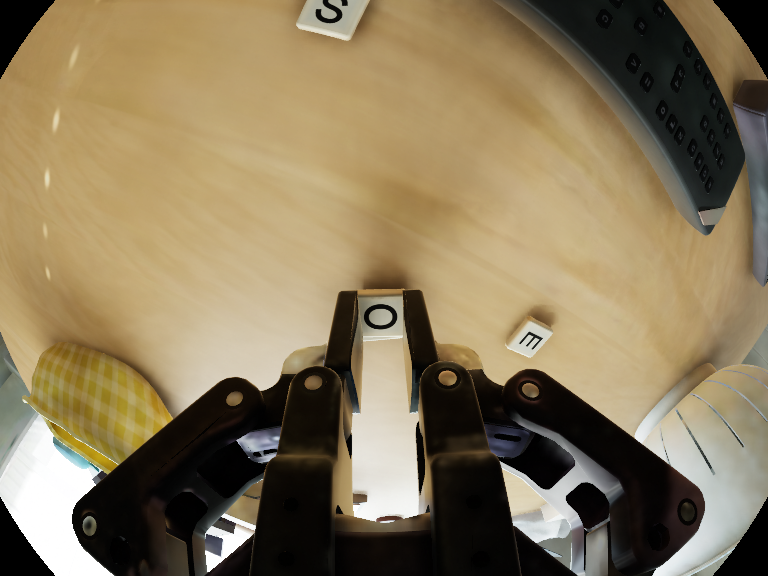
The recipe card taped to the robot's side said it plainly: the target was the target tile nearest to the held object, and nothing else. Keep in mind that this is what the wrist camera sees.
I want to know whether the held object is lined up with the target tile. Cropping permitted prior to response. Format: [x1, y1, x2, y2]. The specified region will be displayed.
[290, 220, 450, 380]
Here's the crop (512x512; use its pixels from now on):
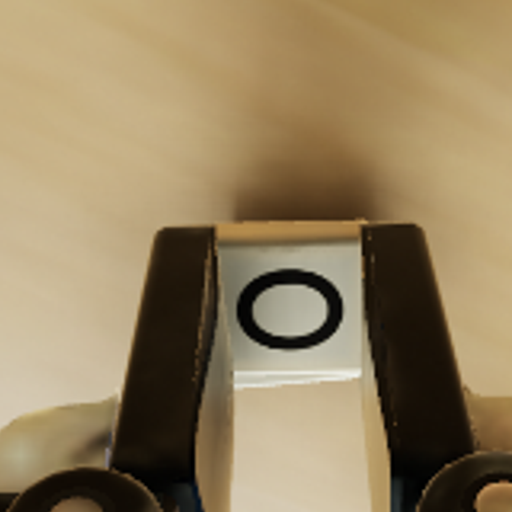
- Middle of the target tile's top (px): (290, 328)
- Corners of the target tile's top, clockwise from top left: (202, 270), (363, 255), (372, 380), (224, 393)
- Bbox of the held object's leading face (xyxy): [202, 216, 375, 357]
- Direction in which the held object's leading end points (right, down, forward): [-0.02, -0.49, 0.87]
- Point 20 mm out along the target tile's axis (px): (293, 441)
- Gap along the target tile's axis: 4 mm
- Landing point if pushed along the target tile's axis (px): (289, 269)
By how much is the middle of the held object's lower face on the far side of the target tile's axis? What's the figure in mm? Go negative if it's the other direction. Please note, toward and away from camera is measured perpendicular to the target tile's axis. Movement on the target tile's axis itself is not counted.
-8
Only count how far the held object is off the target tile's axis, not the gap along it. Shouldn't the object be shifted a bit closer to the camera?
No
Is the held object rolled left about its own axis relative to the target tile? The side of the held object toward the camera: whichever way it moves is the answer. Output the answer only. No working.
No
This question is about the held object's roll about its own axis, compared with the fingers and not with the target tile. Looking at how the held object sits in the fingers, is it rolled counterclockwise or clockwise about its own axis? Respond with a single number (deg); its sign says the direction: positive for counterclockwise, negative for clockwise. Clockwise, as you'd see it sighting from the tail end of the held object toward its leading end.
-1
